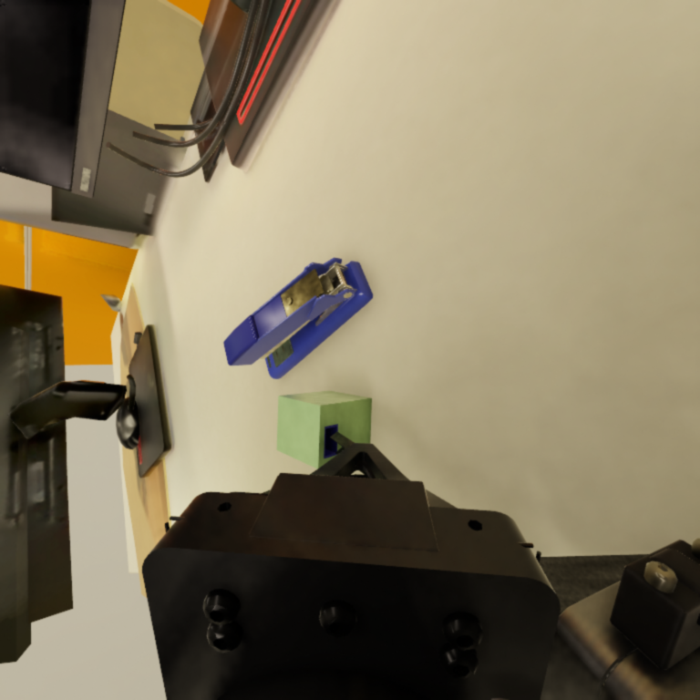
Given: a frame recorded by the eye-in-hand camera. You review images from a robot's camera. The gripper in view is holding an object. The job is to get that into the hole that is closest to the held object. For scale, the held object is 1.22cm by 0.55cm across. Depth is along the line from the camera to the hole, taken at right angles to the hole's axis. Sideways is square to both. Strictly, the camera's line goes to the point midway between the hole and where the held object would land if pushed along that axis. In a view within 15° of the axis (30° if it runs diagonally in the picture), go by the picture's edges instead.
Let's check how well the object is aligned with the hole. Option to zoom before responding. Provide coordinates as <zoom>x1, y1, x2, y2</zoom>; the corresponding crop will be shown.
<zoom>300, 390, 400, 490</zoom>
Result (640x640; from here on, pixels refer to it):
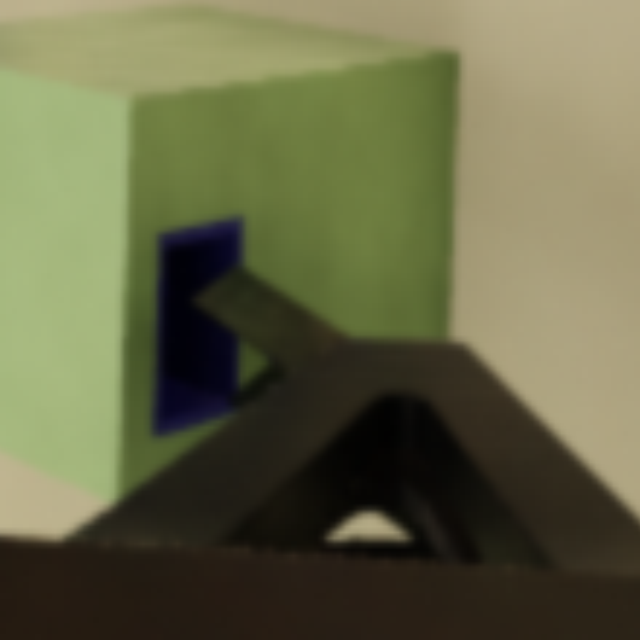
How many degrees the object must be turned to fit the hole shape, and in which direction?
29° clockwise
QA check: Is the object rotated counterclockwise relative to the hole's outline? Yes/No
Yes
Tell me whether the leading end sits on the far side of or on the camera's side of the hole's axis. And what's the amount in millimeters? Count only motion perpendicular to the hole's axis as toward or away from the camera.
Far side, 0.3 mm
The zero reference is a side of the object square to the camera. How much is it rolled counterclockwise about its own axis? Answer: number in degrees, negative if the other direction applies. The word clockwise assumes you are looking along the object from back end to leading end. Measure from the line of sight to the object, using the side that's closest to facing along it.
-26
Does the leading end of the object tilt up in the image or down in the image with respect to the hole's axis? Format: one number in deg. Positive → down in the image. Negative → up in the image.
-11
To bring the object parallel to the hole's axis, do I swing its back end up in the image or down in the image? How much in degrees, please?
Up, 11°
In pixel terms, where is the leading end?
(233, 333)
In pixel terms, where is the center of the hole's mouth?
(199, 325)
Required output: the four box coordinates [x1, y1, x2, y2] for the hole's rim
[159, 231, 237, 422]
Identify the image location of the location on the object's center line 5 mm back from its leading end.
(268, 358)
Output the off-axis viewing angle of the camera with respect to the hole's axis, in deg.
45°
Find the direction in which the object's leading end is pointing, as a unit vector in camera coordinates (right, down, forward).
[-0.64, -0.19, 0.75]
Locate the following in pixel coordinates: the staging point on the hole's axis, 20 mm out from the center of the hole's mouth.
(362, 382)
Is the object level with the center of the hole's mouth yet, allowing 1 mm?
No
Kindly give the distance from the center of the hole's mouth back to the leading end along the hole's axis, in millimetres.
4.0 mm
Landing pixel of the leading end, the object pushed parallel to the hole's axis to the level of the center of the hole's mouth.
(202, 323)
